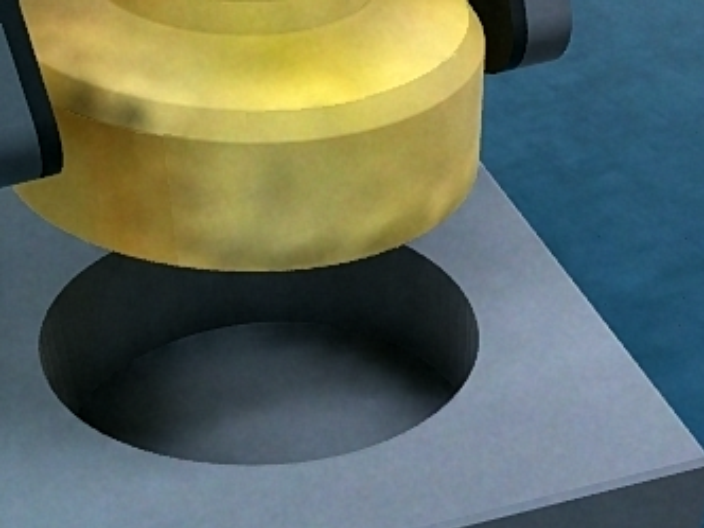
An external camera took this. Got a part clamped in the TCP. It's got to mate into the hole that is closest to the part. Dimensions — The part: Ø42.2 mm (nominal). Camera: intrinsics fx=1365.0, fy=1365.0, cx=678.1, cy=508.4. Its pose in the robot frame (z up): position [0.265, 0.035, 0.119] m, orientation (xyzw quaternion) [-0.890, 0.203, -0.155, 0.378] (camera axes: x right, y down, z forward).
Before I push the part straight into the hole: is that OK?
Not yet. Swing the part's upper end 3° away from the camera, pivoting on its leading end. Then push it straight in.
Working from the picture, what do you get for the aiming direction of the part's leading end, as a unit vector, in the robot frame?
[-0.01, 0.06, -1.00]
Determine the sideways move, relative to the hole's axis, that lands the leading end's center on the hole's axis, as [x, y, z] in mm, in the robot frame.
[0.1, 0.2, 0.0]
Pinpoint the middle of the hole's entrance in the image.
(267, 327)
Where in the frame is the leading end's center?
(250, 147)
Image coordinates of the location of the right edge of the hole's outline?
(479, 316)
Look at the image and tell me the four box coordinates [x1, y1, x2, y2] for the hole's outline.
[39, 215, 478, 465]
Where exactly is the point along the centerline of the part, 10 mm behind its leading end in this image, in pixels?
(243, 46)
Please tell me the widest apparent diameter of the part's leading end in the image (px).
476 px
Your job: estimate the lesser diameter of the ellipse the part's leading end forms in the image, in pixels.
244 px
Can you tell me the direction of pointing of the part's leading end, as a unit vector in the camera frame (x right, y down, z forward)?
[-0.16, 0.70, 0.69]
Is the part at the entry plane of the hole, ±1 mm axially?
no
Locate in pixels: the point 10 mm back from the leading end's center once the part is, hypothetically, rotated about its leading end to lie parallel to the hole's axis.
(240, 43)
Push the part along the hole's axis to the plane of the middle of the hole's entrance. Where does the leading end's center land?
(267, 328)
